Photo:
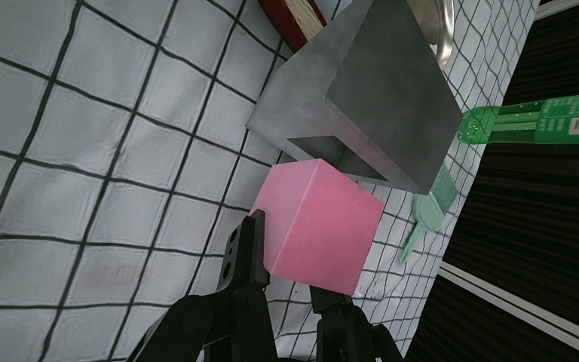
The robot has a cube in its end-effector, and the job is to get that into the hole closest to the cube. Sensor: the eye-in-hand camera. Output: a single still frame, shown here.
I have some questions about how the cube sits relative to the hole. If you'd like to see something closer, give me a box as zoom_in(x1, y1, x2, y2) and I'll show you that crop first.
zoom_in(250, 60, 480, 290)
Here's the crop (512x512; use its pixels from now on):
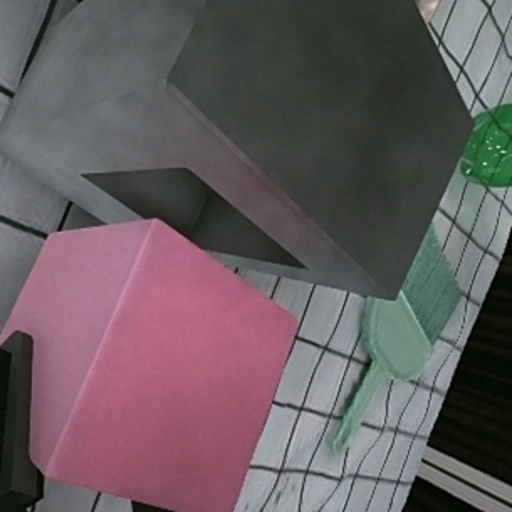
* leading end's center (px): (163, 270)
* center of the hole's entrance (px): (184, 218)
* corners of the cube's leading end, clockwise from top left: (49, 230), (158, 214), (302, 319), (166, 300)
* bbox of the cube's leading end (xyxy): [49, 214, 302, 319]
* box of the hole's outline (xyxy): [78, 166, 310, 270]
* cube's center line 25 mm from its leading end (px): (128, 357)
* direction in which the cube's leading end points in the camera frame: [0.40, -0.89, 0.20]
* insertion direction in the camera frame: [0.45, -0.89, 0.06]
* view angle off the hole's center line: 74°
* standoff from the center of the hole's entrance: 18.8 mm
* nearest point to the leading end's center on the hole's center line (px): (157, 273)
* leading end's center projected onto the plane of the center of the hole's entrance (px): (193, 209)

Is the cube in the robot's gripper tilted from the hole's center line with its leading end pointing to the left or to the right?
left

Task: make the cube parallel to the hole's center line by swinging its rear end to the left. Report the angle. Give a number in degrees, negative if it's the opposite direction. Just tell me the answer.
4

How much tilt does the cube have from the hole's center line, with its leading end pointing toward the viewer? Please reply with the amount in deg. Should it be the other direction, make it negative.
-8

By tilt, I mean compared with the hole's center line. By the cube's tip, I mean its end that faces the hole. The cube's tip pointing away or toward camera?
away

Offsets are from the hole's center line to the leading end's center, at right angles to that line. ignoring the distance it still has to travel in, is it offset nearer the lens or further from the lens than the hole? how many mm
nearer the lens, 11.6 mm

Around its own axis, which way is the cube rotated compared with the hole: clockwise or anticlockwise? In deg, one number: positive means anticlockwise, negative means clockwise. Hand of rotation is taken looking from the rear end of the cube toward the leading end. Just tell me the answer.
2
